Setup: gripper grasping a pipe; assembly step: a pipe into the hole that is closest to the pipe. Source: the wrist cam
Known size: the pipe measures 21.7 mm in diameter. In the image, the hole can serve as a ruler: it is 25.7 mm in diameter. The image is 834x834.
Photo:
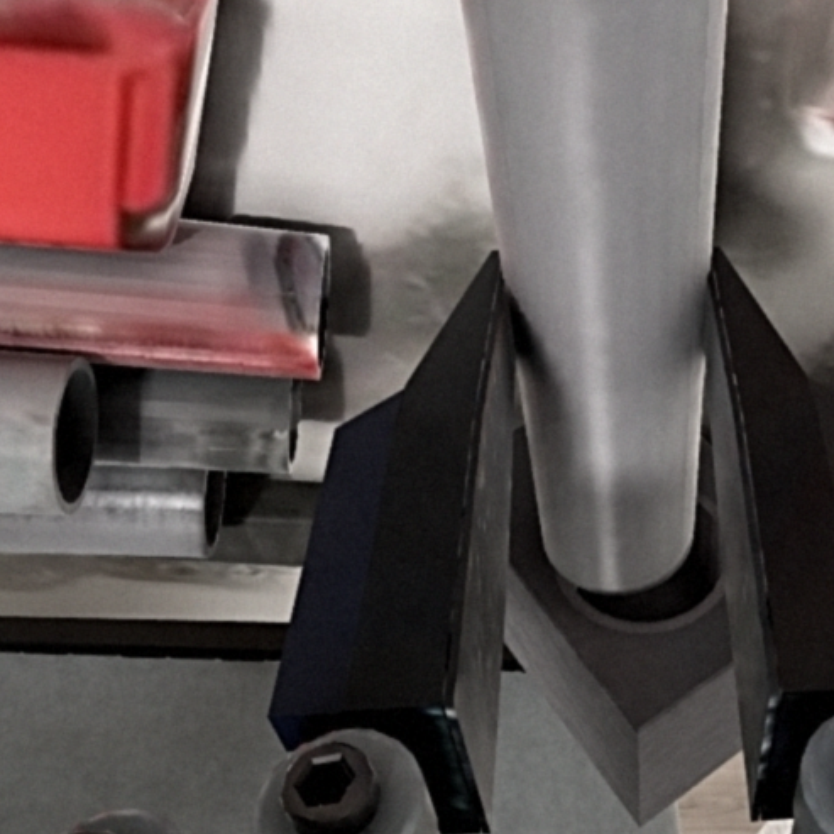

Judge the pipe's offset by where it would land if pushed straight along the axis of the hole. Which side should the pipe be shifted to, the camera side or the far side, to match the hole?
The far side, 5.9 mm.
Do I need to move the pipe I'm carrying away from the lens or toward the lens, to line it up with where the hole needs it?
I need to move it away from the lens.
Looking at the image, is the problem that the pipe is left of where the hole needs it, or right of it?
It's left of it.
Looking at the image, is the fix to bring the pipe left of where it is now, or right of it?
The fix is to bring it right.
